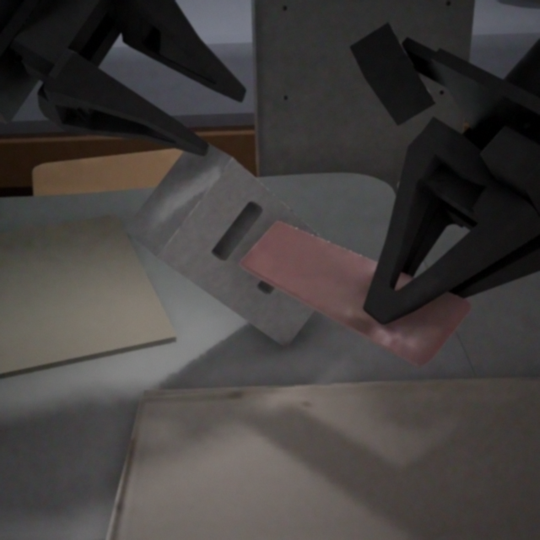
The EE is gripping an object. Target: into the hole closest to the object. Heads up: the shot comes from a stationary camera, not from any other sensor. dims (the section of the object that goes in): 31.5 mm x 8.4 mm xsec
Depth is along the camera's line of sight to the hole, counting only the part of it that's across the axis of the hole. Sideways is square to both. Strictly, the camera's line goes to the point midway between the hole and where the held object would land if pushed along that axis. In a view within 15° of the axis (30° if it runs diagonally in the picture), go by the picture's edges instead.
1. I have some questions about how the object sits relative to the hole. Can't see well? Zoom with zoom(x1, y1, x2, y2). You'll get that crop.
zoom(150, 130, 420, 400)
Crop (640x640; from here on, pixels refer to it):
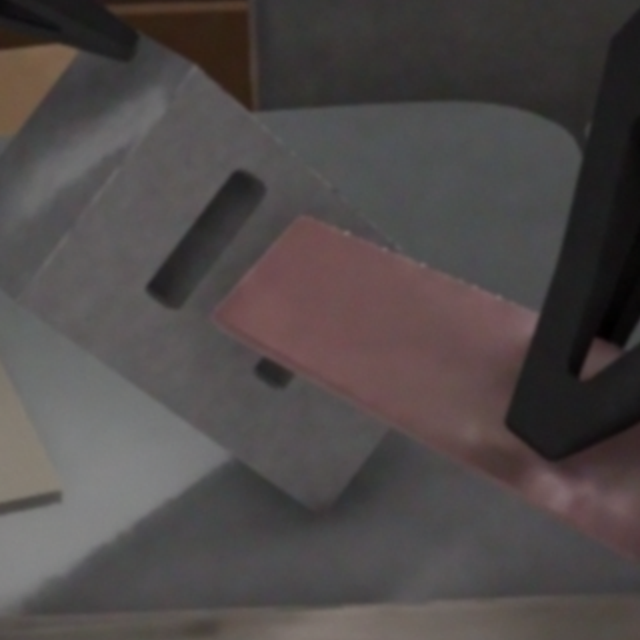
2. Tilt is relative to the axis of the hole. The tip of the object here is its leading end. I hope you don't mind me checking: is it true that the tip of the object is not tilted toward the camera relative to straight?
No
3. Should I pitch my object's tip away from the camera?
Yes.
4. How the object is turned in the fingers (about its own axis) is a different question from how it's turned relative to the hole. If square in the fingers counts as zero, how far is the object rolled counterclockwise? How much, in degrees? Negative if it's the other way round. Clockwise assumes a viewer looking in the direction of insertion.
-12
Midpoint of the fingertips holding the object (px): x=534, y=454
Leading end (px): x=256, y=270
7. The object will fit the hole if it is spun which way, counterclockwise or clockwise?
counterclockwise
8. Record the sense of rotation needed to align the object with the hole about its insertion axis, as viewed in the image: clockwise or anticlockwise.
anticlockwise
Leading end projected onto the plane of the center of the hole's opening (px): x=206, y=235
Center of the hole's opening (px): x=207, y=239
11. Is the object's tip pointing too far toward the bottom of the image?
Yes
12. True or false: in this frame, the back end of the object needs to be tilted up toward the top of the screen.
False
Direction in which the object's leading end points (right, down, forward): [-0.69, -0.35, 0.63]
